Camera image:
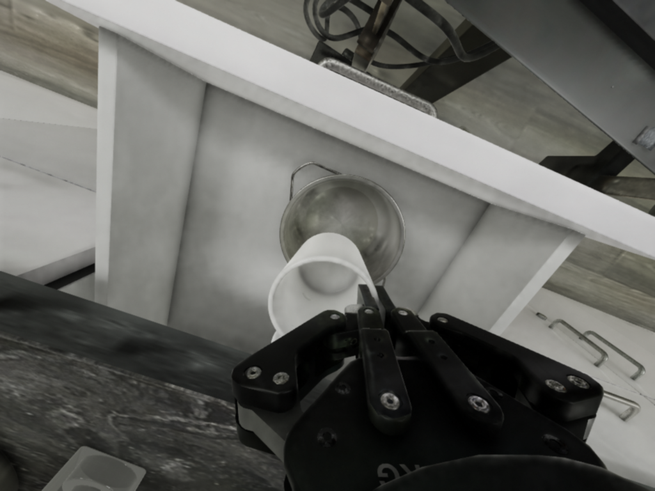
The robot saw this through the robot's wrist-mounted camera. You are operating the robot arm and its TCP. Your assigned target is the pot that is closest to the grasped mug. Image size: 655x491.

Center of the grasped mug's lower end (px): (329, 264)
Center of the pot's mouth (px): (341, 239)
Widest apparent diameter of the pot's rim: 118 px
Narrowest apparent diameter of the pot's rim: 110 px
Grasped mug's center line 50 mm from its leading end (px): (326, 286)
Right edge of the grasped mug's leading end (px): (361, 266)
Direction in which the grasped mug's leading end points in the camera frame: [0.05, -0.27, 0.96]
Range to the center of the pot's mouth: 22.5 cm

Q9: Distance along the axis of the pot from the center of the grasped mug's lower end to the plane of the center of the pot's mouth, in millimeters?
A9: Hard to tell from this far: probably 0 to 19 mm. A closer look would help.
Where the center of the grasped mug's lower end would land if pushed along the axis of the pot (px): (329, 262)

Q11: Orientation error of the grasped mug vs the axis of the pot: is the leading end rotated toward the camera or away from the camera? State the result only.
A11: Away

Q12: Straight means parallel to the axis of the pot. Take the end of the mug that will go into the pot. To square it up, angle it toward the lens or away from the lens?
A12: Toward the lens

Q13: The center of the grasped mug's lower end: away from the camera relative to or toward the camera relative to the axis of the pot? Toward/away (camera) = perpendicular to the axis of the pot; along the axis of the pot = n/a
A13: Away

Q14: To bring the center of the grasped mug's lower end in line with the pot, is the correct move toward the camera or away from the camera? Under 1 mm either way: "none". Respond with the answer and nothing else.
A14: Toward
